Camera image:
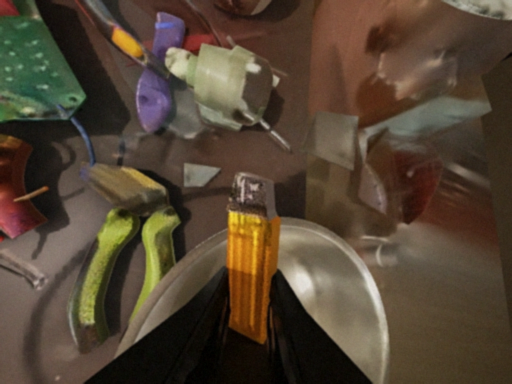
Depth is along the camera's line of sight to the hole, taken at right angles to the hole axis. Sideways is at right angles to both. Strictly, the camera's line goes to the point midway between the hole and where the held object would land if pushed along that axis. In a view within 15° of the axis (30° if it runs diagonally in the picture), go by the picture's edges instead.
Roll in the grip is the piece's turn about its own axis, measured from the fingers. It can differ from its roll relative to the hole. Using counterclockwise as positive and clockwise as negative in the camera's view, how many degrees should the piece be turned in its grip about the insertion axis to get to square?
+25.7°
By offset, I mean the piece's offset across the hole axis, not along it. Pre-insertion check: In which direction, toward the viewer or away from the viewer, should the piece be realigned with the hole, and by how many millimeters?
Away from the viewer, 1.7 mm
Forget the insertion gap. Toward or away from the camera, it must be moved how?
Away from the camera
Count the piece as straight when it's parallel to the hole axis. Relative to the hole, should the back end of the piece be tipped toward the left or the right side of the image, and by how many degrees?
Toward the right side, 14.4 degrees
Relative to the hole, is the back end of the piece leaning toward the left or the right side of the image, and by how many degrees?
Toward the left side, 14.4 degrees
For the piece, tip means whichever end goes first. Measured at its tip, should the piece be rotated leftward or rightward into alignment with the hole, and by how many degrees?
Leftward, 14.4°
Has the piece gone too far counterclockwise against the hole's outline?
No
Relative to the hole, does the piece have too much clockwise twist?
Yes.
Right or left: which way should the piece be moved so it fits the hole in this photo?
right
